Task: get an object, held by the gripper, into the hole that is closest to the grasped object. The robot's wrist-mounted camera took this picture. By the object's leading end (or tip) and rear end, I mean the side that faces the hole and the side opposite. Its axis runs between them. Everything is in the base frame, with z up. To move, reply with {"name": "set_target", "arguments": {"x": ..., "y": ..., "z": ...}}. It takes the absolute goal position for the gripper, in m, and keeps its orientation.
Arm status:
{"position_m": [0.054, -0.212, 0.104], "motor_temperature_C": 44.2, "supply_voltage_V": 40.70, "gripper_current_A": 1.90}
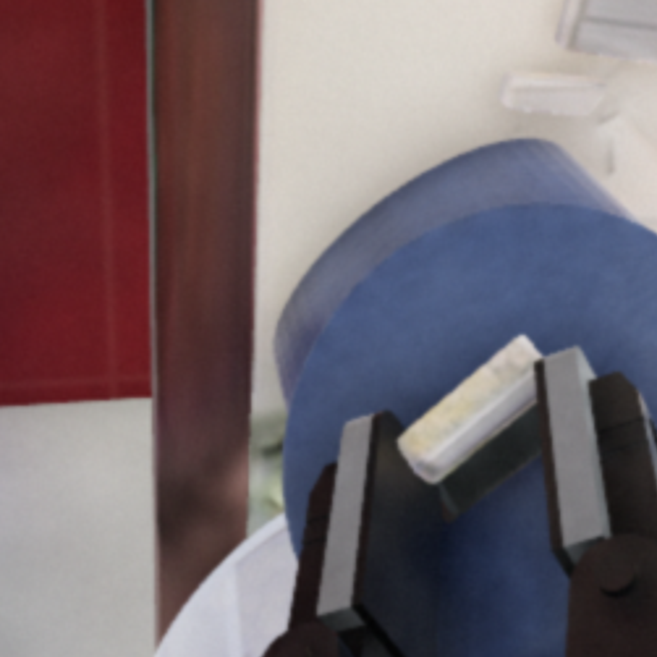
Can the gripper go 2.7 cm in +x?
{"name": "set_target", "arguments": {"x": 0.081, "y": -0.212, "z": 0.104}}
